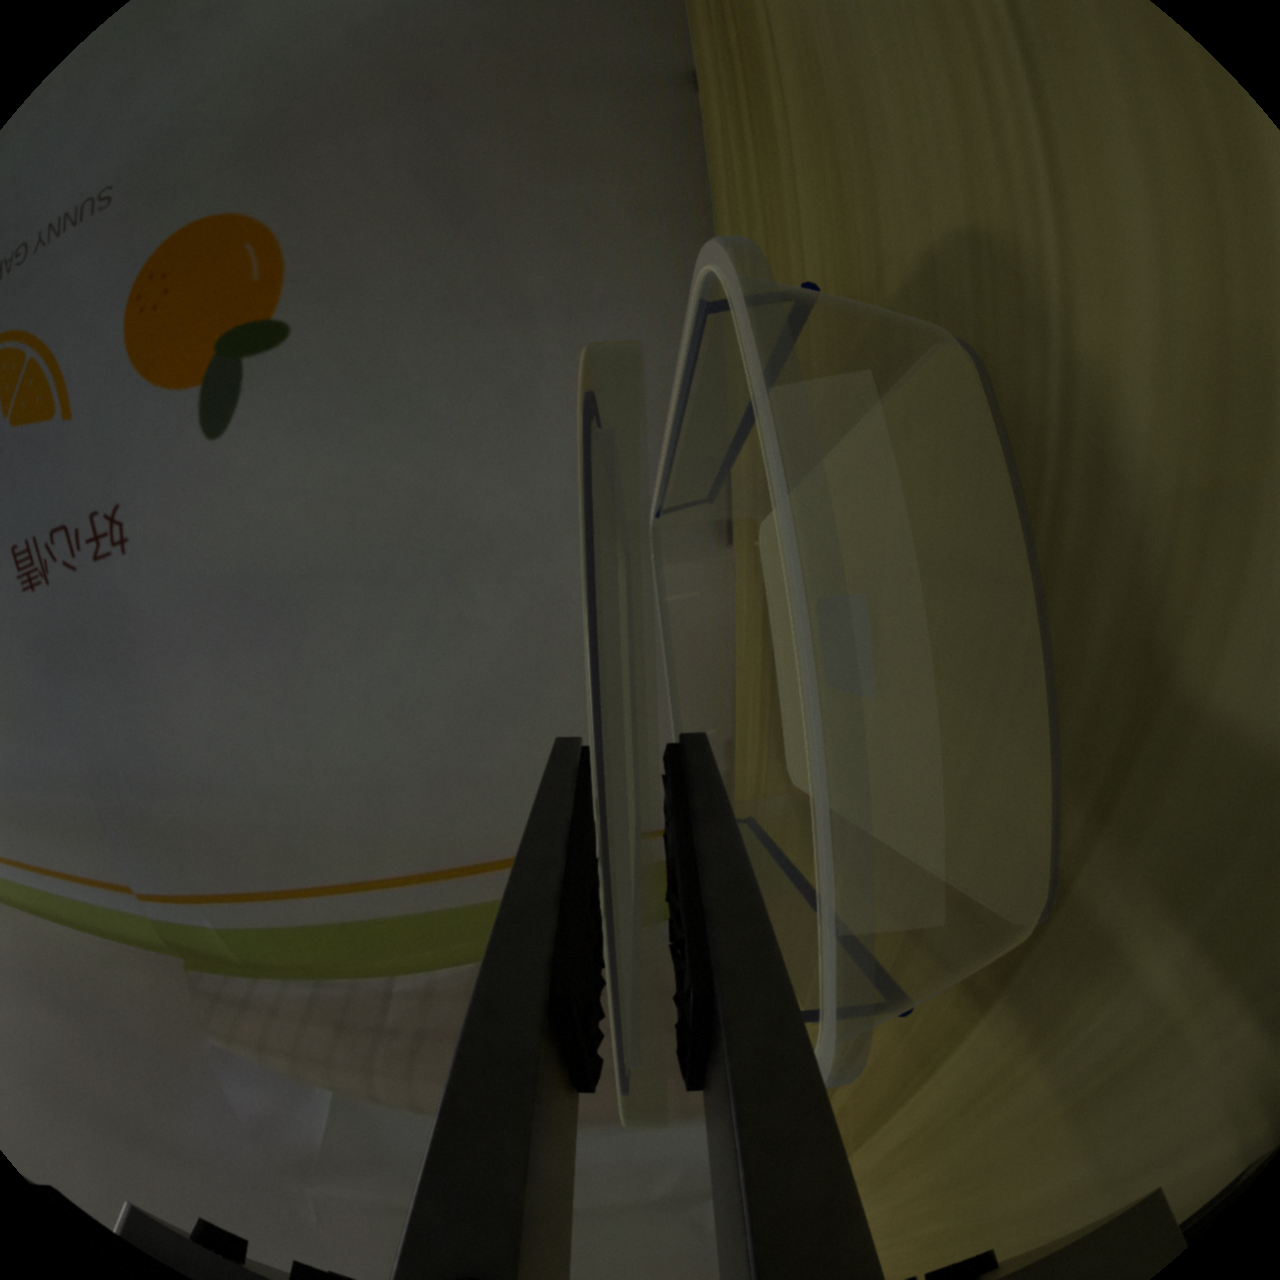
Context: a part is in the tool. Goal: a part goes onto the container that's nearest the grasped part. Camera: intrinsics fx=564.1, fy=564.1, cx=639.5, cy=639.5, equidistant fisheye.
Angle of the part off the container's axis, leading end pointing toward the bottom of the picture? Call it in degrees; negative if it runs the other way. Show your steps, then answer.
Leading end at (649, 722)
10 mm back along its center line: (615, 723)
If it were straight, that would be at (615, 726)
The difference has a component of 2.7 px toward the top of the picture
At about 3.38 px/mm, that's 2.7 / 3.38 = 0.8 mm
Its tail end leans asin(0.8 / 10) = 5° that way, so its leading end points toward the bottom of the picture
Answer: 5

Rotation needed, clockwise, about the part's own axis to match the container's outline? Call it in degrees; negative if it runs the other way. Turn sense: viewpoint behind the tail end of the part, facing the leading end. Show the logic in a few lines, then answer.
Across its leading end, its midline runs from (640, 472) to (656, 939)
Matched to the container, that would run from (640, 478) to (657, 949)
So it's rolled about 5° clockwise
Answer: -5

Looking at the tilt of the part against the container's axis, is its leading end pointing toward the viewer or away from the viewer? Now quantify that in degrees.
toward, 2°

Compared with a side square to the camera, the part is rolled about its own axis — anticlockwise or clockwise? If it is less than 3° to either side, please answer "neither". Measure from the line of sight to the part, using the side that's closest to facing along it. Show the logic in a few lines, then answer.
Across its leading end, its midline runs from (640, 472) to (656, 939)
Square to the camera, that would run from (640, 486) to (658, 958)
So it's rolled about 10° clockwise
Answer: clockwise
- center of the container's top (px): (693, 666)
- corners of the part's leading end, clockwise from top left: (640, 288), (670, 1186), (651, 834), (639, 526)
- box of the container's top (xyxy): [647, 163, 832, 1149]
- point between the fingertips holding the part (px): (633, 804)
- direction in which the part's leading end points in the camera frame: [1.00, -0.04, 0.00]
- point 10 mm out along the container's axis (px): (660, 670)
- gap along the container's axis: 15.2 mm
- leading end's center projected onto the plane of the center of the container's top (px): (700, 716)
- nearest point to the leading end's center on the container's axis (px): (643, 672)
